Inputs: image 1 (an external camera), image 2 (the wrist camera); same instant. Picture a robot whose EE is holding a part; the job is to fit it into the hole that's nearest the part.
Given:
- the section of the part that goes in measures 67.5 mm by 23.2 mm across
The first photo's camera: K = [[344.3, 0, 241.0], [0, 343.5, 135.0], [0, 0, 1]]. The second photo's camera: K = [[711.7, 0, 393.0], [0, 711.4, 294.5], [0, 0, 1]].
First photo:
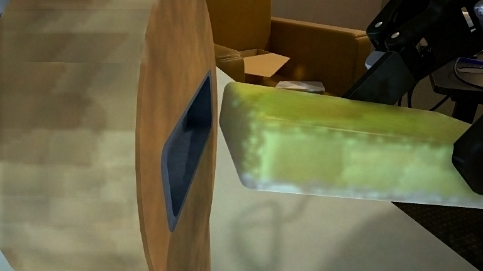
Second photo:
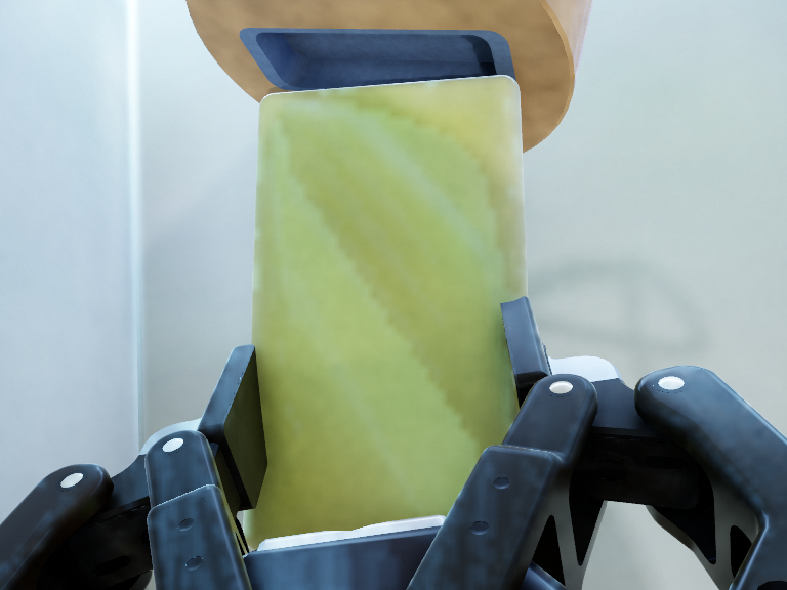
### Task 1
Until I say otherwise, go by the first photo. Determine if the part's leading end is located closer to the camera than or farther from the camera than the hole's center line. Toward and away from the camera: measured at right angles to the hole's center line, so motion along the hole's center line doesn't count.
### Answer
farther
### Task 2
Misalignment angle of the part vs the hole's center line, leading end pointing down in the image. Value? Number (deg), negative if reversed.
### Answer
-5
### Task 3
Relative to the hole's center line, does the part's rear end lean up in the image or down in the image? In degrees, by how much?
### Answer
down, 5°
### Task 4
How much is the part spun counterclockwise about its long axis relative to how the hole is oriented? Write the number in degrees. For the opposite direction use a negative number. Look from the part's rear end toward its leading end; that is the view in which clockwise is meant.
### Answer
-9
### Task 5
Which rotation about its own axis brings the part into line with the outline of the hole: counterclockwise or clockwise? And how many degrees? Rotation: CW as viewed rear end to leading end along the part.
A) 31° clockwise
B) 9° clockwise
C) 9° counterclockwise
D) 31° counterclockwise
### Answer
C
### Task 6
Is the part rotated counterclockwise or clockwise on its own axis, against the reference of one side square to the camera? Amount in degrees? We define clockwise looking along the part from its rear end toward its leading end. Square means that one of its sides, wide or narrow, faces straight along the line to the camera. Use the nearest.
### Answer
counterclockwise, 15°
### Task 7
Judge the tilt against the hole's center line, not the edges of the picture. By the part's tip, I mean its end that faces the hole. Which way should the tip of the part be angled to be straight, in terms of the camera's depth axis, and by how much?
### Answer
Away from the camera, 16°
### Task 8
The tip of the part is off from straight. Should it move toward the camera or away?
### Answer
away
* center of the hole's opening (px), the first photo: (195, 133)
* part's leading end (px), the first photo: (230, 123)
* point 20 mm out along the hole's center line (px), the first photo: (251, 134)
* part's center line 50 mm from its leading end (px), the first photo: (351, 138)
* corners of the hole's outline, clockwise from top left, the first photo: (209, 73), (212, 123), (174, 223), (165, 149)
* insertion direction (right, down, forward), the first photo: [-1.00, -0.03, 0.08]
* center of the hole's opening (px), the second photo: (375, 64)
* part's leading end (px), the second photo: (390, 98)
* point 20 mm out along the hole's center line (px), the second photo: (354, 124)
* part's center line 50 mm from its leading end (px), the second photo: (391, 281)
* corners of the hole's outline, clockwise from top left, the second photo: (250, 32), (487, 35), (502, 96), (286, 86)
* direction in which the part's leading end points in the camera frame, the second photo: [0.00, -0.98, 0.20]
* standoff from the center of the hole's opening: 1.15 cm
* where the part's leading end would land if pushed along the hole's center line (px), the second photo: (401, 64)
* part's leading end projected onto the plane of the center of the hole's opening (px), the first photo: (199, 122)
